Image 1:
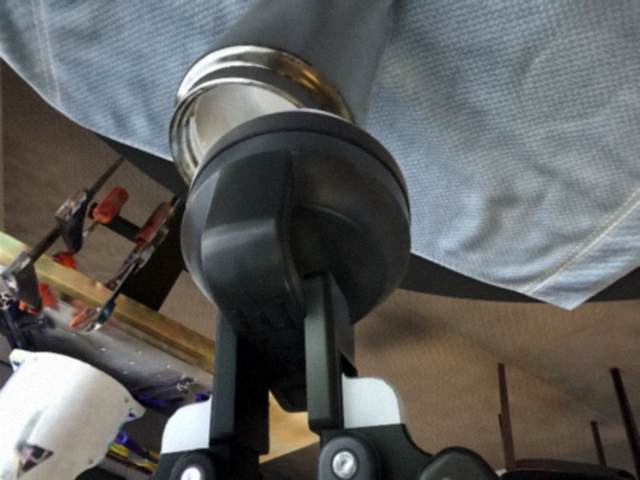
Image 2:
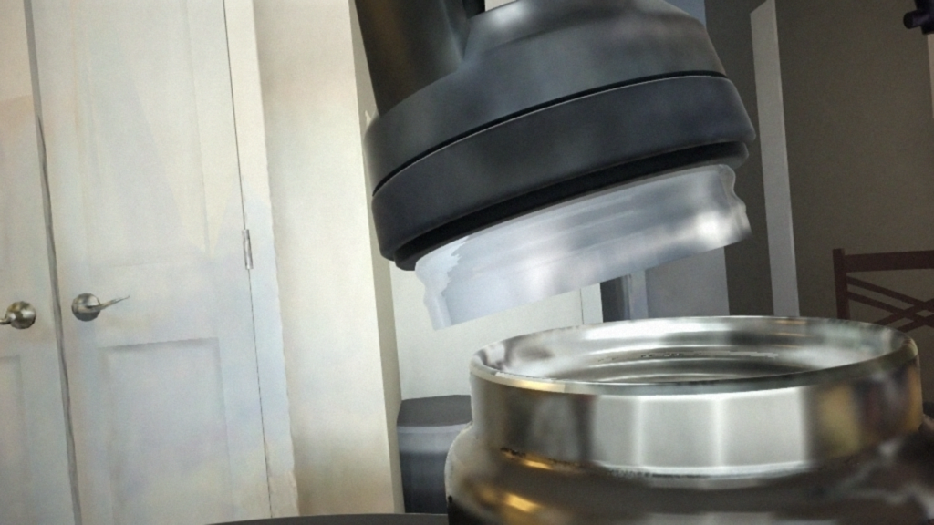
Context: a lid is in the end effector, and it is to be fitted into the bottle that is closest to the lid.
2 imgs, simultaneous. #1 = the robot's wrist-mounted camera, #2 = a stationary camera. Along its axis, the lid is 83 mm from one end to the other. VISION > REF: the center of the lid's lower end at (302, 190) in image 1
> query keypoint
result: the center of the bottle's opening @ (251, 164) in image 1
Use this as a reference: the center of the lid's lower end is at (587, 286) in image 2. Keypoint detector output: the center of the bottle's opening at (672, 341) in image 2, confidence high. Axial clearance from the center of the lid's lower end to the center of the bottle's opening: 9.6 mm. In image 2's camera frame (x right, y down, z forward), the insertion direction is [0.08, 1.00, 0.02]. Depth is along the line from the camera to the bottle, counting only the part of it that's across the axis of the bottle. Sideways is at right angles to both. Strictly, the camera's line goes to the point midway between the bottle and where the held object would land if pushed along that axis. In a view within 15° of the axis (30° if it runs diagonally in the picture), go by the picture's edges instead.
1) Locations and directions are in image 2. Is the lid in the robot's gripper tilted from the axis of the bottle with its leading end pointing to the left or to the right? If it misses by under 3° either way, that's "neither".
Right
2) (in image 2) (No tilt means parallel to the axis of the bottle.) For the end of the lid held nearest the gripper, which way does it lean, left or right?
left
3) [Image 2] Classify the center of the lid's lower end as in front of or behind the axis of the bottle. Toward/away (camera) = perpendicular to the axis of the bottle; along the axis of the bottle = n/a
Behind
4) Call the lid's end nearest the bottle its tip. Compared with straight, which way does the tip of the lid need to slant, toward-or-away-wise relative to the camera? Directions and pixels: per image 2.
Away from the camera
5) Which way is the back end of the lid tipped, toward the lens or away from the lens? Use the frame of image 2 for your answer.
Away from the lens
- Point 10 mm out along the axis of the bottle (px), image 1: (244, 178)
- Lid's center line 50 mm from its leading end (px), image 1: (294, 272)
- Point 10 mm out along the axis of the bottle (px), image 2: (667, 285)
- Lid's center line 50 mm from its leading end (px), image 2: (518, 63)
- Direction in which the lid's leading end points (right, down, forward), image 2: [0.29, 0.96, -0.07]
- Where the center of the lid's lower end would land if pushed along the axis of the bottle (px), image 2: (591, 331)
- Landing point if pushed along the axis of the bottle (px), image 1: (308, 176)
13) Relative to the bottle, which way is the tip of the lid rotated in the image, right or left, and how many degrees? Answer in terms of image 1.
Left, 7 degrees
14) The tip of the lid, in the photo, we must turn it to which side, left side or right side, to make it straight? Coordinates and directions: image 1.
right
